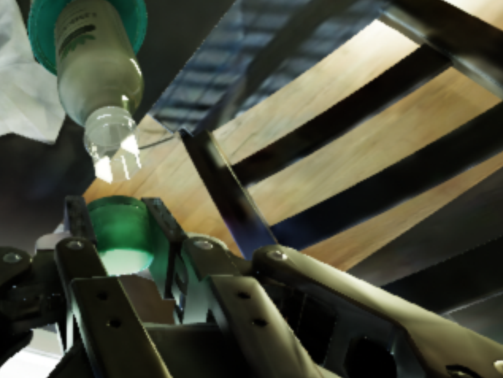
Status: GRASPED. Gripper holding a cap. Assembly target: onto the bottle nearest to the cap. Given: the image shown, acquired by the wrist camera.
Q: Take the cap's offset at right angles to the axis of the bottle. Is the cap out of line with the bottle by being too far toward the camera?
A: No
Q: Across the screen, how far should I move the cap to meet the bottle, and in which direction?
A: 5.2 mm to the right
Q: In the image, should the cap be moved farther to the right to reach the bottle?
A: Yes
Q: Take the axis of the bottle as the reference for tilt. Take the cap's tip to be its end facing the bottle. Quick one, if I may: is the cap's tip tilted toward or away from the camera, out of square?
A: Toward
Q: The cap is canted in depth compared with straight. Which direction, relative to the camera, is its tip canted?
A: Toward the camera
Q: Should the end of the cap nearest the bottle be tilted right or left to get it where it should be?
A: left
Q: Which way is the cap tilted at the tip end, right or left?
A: Right
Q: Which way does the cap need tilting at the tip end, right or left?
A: Left
